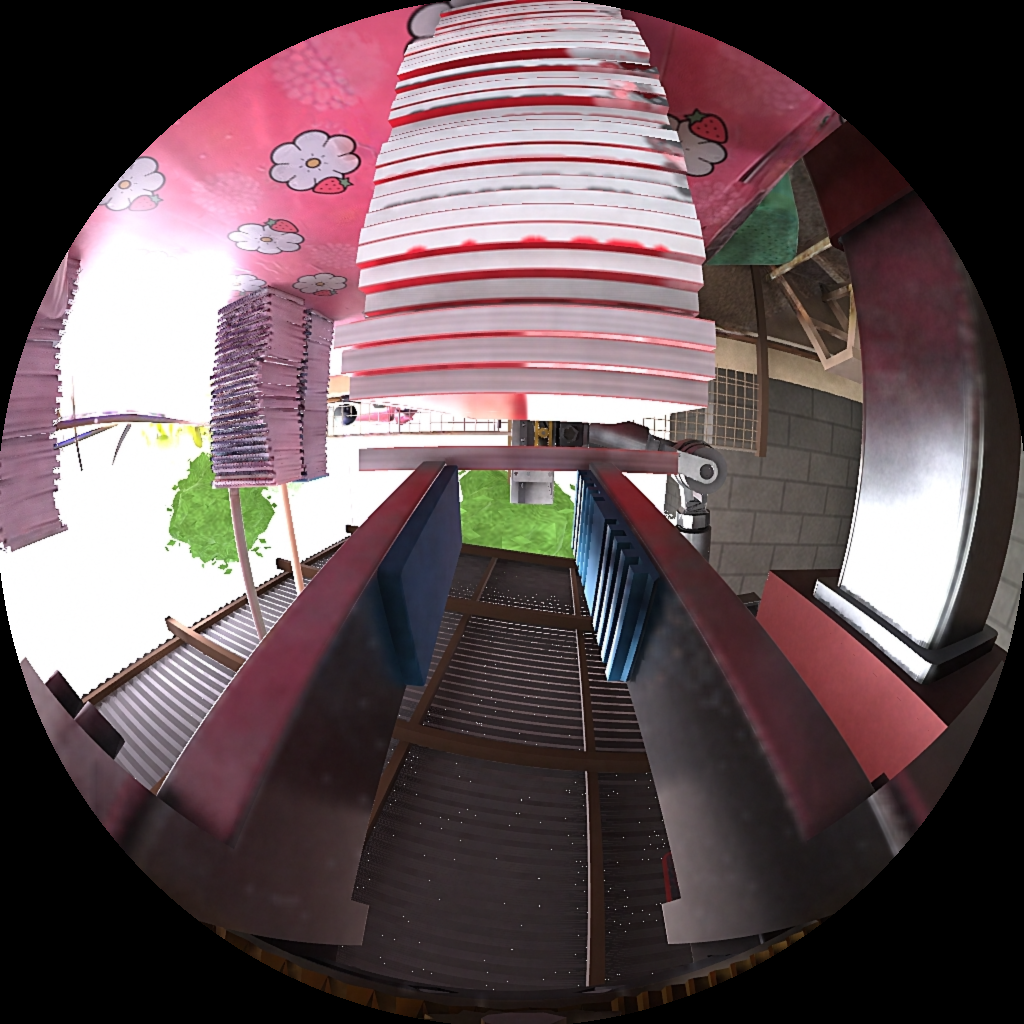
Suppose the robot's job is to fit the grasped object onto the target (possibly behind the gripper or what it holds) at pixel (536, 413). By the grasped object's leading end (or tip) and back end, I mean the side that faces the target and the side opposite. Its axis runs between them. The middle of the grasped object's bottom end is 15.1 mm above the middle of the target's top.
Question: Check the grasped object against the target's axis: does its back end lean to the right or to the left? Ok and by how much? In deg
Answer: right, 1°

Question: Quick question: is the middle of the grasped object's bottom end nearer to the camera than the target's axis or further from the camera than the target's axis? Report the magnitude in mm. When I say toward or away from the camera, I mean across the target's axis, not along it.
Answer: Can't tell exactly from this view: somewhere between 7.0 mm nearer and 18.0 mm further. A closer look or another angle would help.

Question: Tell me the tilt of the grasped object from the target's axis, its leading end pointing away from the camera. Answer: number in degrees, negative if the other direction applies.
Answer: +4

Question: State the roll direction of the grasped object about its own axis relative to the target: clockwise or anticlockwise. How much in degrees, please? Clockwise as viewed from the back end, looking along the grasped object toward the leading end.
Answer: clockwise, 7°

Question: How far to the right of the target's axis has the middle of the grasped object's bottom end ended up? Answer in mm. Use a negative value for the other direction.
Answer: -7.5

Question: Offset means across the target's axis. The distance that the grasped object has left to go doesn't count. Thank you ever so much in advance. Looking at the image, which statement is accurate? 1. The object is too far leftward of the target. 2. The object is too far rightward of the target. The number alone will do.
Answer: 1

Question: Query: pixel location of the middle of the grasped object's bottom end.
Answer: (516, 450)

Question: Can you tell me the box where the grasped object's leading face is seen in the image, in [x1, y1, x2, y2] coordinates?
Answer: [358, 448, 678, 453]

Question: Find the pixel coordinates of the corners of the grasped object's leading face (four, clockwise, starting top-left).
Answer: (358, 448), (678, 452), (581, 453), (448, 452)

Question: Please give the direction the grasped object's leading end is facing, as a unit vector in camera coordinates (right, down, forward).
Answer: [0.01, -0.99, -0.16]

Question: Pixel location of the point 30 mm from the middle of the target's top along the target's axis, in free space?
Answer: (534, 490)

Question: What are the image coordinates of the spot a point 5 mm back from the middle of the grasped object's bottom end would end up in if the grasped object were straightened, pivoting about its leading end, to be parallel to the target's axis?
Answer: (516, 462)

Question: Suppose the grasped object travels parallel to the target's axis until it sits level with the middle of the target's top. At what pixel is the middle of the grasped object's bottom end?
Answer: (517, 414)

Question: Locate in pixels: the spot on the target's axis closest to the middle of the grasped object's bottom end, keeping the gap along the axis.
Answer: (535, 452)
